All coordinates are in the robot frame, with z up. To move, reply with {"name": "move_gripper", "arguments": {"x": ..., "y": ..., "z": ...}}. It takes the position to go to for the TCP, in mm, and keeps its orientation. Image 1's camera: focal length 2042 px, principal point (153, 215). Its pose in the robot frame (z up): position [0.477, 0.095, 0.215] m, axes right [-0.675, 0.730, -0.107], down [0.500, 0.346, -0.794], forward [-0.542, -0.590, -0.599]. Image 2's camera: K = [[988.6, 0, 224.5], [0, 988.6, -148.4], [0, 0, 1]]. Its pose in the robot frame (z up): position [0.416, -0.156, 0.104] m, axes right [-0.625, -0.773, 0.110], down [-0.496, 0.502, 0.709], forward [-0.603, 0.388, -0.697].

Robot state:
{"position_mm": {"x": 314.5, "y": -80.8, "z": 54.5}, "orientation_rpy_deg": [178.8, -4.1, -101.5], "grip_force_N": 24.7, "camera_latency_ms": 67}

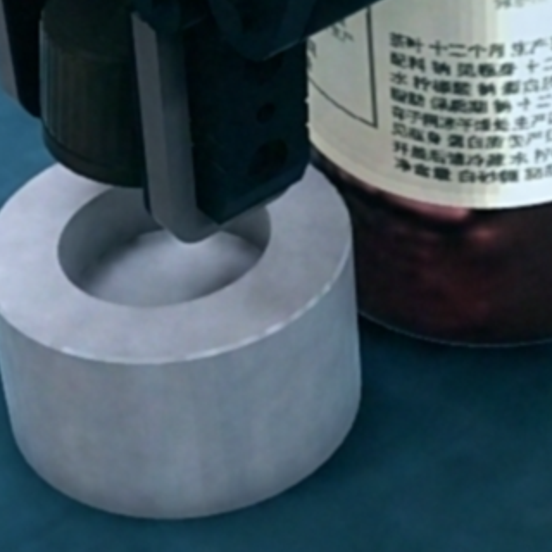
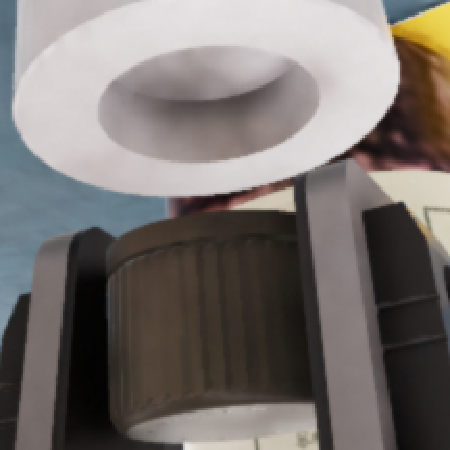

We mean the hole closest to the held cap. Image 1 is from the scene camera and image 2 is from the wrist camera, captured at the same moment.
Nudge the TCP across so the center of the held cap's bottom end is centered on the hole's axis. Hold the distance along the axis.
{"name": "move_gripper", "arguments": {"x": 314.1, "y": -80.7, "z": 54.5}}

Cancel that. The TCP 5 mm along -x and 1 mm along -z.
{"name": "move_gripper", "arguments": {"x": 309.5, "y": -80.8, "z": 53.5}}
